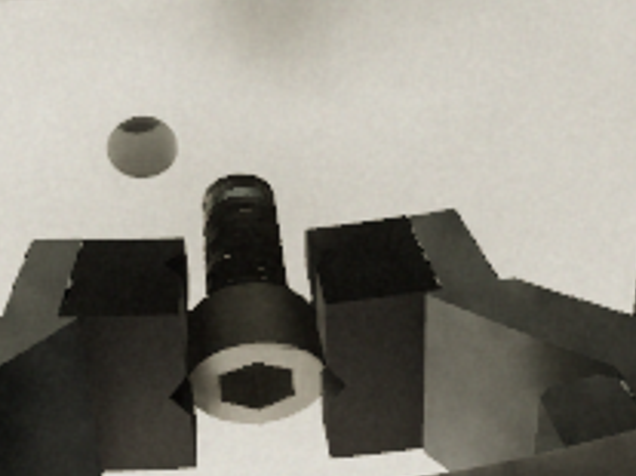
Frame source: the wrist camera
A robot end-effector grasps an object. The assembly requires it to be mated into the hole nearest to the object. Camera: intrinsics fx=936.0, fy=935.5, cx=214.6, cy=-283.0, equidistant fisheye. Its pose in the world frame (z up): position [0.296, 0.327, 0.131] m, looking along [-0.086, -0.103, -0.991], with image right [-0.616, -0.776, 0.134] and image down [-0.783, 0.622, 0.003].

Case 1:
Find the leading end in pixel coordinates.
(237, 197)

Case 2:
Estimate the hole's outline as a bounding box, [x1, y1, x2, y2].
[107, 116, 177, 177]

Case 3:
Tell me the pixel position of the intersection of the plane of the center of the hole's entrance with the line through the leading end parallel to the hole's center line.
(218, 138)

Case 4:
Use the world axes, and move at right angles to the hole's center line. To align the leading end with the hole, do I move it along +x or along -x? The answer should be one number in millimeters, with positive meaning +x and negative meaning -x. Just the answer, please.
5.3

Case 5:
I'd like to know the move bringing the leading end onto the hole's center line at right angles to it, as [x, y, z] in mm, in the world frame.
[5.3, 8.2, 0.0]

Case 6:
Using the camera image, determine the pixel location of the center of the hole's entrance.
(142, 147)

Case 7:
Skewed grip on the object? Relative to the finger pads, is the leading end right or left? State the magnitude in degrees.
0.8 deg left

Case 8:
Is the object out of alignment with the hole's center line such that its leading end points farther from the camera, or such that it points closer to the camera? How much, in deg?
9.4 deg closer

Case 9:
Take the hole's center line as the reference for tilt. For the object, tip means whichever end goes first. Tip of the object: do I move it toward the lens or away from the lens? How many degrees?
Away from the lens, 9.4°

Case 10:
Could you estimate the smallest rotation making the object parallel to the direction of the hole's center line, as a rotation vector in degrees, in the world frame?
[11, 5, 0]

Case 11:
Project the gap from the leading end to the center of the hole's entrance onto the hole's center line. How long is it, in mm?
16.2 mm

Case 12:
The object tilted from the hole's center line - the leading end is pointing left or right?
right

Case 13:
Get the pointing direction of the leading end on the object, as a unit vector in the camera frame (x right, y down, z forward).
[-0.04, -0.18, 0.98]
